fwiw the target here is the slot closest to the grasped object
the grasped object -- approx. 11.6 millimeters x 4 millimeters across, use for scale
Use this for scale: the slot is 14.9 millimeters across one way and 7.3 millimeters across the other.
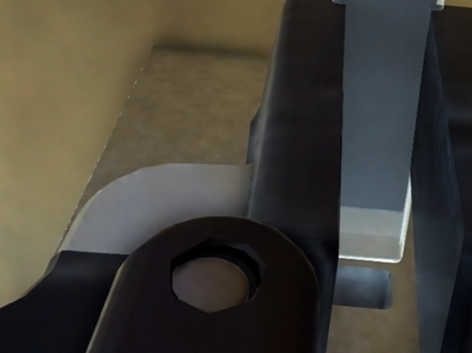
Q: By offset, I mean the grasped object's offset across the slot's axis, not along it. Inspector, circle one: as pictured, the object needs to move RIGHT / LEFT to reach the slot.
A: Left
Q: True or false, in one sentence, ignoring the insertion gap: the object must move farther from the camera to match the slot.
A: True, it must move farther from the camera.
